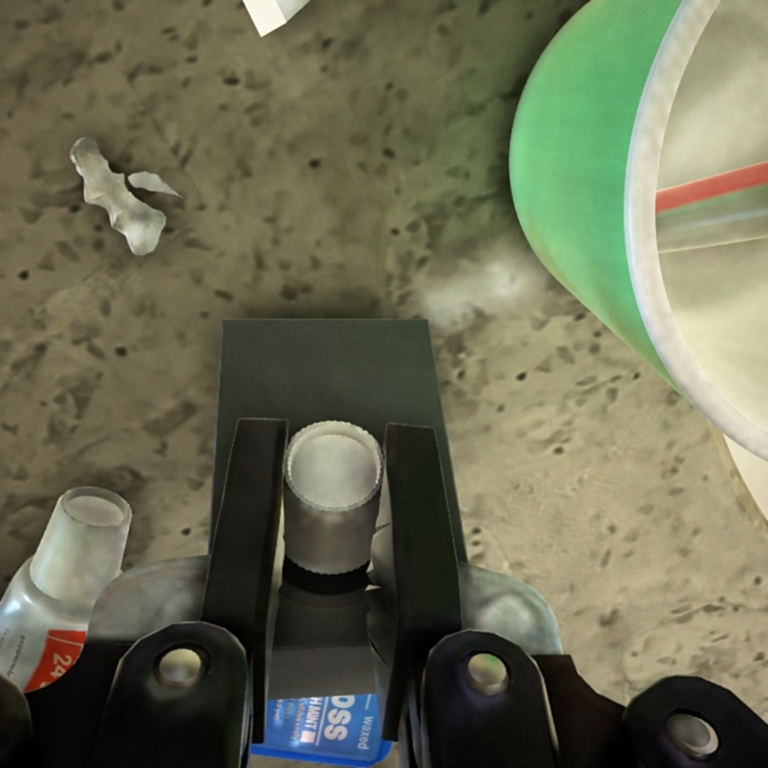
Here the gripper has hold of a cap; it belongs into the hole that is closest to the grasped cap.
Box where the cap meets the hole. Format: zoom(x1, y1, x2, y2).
zoom(170, 390, 390, 610)
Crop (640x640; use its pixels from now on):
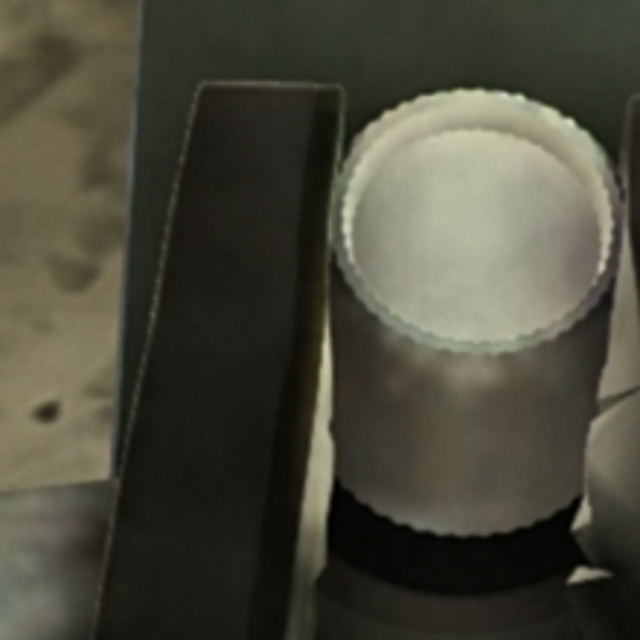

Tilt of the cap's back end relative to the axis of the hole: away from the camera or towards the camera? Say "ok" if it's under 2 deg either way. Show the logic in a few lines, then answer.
Leading end at (466, 386)
10 mm back along its center line: (474, 296)
If it were straight, that would be at (473, 286)
The difference has a component of 9.7 px towards the camera
At about 17.42 px/mm, that's 9.7 / 17.42 = 0.6 mm
Its back end leans asin(0.6 / 10) = 3° that way, so its leading end points away from the camera
Answer: Towards

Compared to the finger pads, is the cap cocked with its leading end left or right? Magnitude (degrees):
Right, 1 deg

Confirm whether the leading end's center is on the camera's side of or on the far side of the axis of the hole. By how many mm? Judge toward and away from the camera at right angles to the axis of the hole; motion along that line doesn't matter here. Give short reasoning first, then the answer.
Leading end at (466, 386), hole at (461, 420)
Gap along the axis ≈ 3.1 mm
Pushed straight in, it lands at (464, 415)
Its miss has a component of 5.1 px away from the camera
Scale that way ≈ 16.64 px/mm
Offset = 5.1 / 16.64 = 0.3 mm
Answer: Far side, 0.3 mm

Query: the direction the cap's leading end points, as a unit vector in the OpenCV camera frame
[-0.09, 0.59, 0.80]

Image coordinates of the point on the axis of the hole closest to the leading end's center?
(463, 391)
